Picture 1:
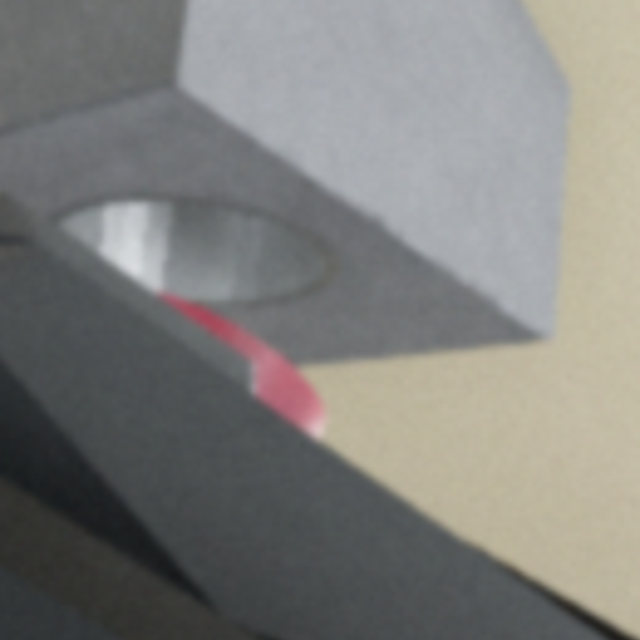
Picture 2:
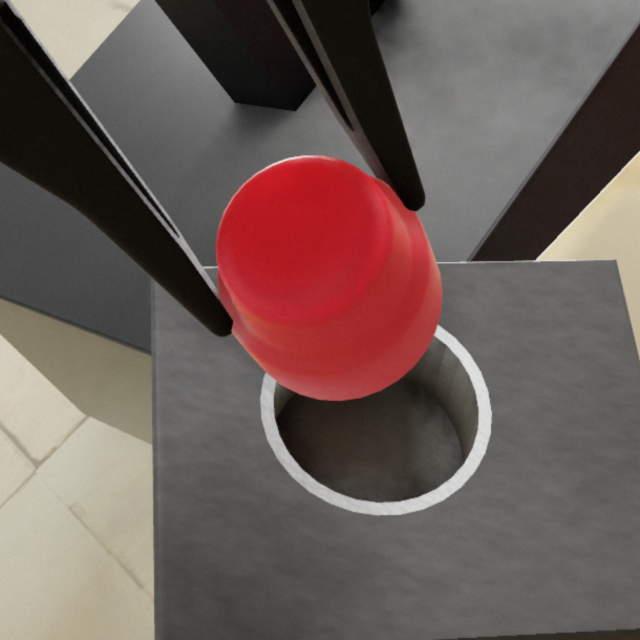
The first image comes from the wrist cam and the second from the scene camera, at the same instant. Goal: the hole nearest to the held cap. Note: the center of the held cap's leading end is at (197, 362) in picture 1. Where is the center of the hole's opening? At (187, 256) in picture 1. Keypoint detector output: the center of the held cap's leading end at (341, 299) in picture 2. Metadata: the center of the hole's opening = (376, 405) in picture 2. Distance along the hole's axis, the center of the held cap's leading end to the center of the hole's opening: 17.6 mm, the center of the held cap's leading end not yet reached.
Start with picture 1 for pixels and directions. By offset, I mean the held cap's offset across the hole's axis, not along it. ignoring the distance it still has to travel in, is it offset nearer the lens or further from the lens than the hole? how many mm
nearer the lens, 11.6 mm
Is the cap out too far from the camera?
No
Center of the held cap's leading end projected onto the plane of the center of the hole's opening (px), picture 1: (214, 226)
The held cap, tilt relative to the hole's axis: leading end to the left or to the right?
Right
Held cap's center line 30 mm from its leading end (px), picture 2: (302, 233)
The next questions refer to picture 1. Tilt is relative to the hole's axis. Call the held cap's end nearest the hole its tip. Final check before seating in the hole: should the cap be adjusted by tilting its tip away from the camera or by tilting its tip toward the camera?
It should be adjusted by tilting its tip 4° toward the camera.
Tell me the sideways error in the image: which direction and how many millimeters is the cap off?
Right, 2.9 mm
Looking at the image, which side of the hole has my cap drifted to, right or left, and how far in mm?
Right, 2.9 mm
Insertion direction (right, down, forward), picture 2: [-0.10, 0.59, 0.80]
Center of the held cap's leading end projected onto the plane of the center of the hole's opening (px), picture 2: (332, 356)
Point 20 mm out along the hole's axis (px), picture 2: (390, 342)
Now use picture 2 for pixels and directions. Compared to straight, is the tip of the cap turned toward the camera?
No
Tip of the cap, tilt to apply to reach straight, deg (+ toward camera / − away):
17°
